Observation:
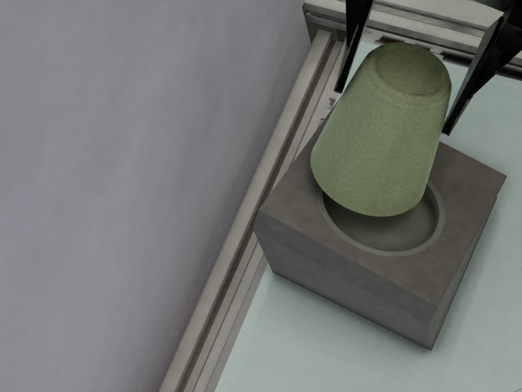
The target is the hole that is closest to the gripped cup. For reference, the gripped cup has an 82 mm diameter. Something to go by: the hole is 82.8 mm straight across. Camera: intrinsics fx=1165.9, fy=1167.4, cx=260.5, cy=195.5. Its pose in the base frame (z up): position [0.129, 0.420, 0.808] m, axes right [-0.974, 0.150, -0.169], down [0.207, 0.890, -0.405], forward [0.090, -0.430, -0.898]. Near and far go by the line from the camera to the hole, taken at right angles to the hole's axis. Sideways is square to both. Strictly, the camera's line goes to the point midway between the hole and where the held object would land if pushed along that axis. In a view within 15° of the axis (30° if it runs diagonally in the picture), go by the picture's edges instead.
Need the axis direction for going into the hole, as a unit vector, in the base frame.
[0.38, 0.20, -0.90]
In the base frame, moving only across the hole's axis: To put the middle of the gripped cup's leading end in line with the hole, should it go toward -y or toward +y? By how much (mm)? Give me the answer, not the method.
18.5 mm +y
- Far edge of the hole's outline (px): [397, 162]
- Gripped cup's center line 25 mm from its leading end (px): [378, 146]
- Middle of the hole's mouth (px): [381, 202]
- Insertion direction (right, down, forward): [-0.19, 0.62, 0.76]
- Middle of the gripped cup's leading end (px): [368, 170]
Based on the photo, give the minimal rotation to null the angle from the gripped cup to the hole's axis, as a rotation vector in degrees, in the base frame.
[-1, 1, 0]
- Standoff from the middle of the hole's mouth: 11.9 mm
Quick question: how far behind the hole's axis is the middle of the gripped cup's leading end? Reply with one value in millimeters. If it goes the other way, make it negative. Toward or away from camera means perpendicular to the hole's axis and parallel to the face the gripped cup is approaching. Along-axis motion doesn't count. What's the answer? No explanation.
11.8
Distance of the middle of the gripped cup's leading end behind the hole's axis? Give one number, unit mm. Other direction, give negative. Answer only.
11.8
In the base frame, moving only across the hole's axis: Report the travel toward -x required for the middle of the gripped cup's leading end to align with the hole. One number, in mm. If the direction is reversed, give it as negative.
8.9
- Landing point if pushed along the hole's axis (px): [363, 181]
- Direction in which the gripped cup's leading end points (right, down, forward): [-0.20, 0.64, 0.74]
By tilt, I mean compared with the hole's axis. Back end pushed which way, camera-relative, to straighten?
Toward the camera.
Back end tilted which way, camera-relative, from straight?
Away from the camera.
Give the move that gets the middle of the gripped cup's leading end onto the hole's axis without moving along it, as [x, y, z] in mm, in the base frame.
[-8.9, 18.5, 0.4]
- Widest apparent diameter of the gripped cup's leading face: 119 px
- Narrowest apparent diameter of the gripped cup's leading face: 83 px
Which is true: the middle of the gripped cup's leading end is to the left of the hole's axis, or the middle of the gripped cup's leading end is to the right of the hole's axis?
Left
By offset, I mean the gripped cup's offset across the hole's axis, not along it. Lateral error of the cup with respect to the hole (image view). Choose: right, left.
Left
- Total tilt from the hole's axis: 2°
